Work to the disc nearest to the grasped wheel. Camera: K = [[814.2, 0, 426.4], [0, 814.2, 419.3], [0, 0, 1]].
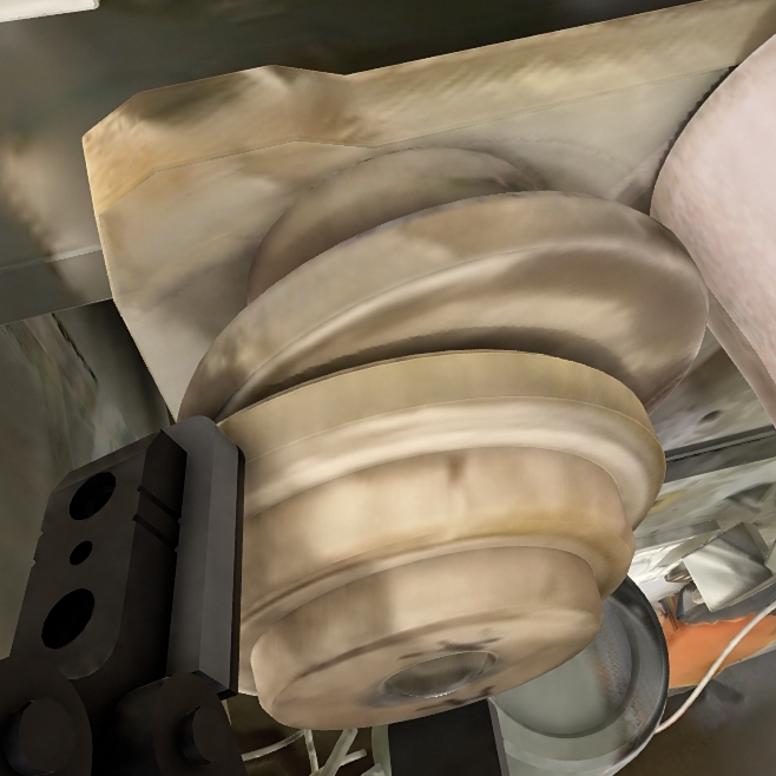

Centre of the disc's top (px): (458, 430)
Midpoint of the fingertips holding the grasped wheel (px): (329, 581)
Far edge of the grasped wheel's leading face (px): (433, 587)
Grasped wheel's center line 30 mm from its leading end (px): (436, 664)
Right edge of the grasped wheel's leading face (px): (643, 433)
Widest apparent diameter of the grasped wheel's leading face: 531 px
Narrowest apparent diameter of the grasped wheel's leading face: 238 px
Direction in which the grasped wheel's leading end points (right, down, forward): [-0.24, -0.82, 0.51]
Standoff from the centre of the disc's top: 5.1 mm
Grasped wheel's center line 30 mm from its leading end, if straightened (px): (447, 663)
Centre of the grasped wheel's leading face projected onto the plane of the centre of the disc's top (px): (388, 482)
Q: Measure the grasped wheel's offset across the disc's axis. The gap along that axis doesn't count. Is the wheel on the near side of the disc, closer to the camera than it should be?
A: No
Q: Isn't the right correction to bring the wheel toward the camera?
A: Yes
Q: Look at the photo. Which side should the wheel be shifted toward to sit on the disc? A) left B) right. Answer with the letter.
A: B
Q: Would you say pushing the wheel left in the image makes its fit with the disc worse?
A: Yes
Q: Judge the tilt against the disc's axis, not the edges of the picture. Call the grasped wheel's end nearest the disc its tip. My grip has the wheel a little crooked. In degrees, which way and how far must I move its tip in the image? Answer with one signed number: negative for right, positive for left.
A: 3°
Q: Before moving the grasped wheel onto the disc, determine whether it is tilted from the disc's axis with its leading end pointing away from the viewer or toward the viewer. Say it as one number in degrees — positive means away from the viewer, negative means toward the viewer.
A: 4
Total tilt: 5°
